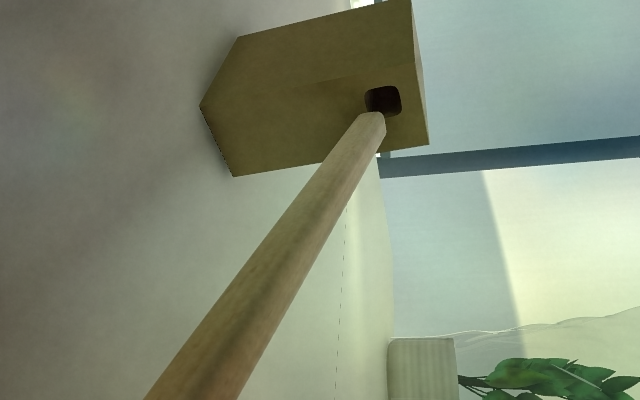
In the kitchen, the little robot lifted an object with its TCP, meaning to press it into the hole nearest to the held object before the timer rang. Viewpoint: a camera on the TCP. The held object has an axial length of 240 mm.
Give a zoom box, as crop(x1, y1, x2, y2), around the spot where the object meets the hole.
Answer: crop(300, 60, 460, 220)
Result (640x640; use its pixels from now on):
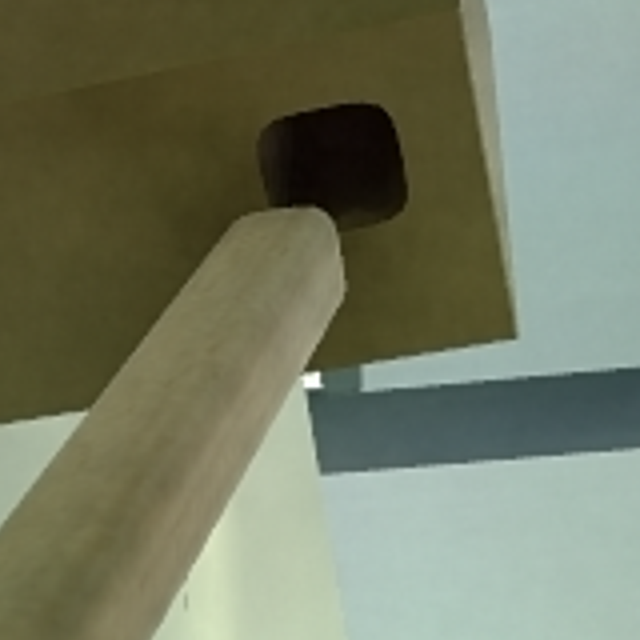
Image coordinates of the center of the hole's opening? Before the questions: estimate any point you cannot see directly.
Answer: [332, 171]
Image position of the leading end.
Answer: [288, 259]
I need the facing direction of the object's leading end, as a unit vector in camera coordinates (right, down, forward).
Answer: [0.29, -0.43, 0.86]
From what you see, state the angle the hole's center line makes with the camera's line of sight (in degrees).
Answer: 30
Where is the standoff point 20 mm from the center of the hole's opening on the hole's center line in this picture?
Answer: [327, 335]
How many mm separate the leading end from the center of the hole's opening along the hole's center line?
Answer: 3.6 mm
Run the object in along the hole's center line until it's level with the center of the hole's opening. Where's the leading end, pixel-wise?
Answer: [290, 232]
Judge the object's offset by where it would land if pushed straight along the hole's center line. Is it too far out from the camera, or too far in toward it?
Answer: Too far out from the camera, 4.9 mm.
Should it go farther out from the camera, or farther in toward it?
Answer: Farther in toward the camera, 4.9 mm.
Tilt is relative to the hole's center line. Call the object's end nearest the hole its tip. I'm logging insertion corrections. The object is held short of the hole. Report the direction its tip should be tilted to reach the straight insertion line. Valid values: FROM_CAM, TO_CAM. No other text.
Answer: TO_CAM
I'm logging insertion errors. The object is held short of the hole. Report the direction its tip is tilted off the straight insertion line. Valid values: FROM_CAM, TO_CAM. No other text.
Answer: FROM_CAM
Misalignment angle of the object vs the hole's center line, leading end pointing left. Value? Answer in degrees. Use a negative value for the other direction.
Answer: -10
